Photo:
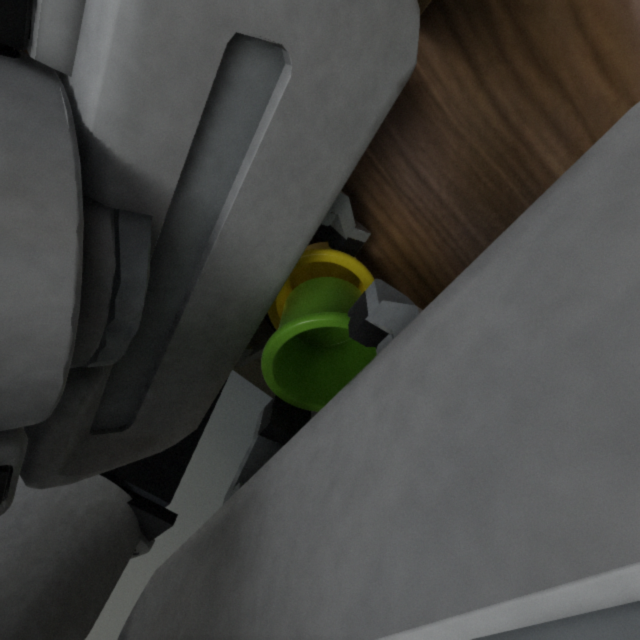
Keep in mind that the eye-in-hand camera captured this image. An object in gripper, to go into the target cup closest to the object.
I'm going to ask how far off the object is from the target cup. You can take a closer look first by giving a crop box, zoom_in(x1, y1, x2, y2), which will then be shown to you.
zoom_in(230, 220, 390, 380)
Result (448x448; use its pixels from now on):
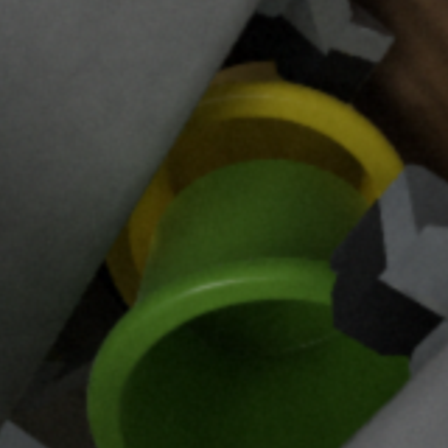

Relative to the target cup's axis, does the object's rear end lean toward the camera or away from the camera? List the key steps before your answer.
If it were straight, the object would be seen about 28° from end-on
It's seen about 35° from end-on
Its rear end leans 35 - 28 = 7° away from the camera, so its leading end points toward the camera
Answer: Away

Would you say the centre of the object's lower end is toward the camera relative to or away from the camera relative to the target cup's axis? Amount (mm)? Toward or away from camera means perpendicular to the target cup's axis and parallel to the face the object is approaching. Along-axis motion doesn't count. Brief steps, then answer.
Leading end at [268, 261], target cup at [257, 241]
Gap along the axis ≈ 5.1 mm
Pushed straight in, it lands at [269, 247]
Its miss has a component of 5.0 px away from the camera
Scale that way ≈ 5.17 px/mm
Offset = 5.0 / 5.17 = 1.0 mm
Answer: Away, 1.0 mm

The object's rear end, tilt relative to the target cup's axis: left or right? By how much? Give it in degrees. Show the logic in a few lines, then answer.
Leading end at [268, 261]
30 mm back along its center line: [274, 385]
If it were straight, that would be at [260, 364]
The difference has a component of 15.4 px right
At about 7.18 px/mm, that's 15.4 / 7.18 = 2.1 mm
Its rear end leans asin(2.1 / 30) = 4° that way, so its leading end points left
Answer: Right, 4 degrees

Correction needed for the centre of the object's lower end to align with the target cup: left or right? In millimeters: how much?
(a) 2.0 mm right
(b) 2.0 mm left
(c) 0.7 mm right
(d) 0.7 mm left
b
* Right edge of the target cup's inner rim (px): [387, 252]
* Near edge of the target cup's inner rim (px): [268, 117]
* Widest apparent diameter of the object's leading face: 237 px
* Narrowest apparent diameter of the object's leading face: 192 px
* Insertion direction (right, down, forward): [0.05, -0.49, 0.87]
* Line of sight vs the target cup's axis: 27 degrees
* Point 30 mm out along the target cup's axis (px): [248, 337]
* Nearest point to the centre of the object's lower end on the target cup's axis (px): [256, 255]
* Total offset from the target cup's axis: 2.2 mm
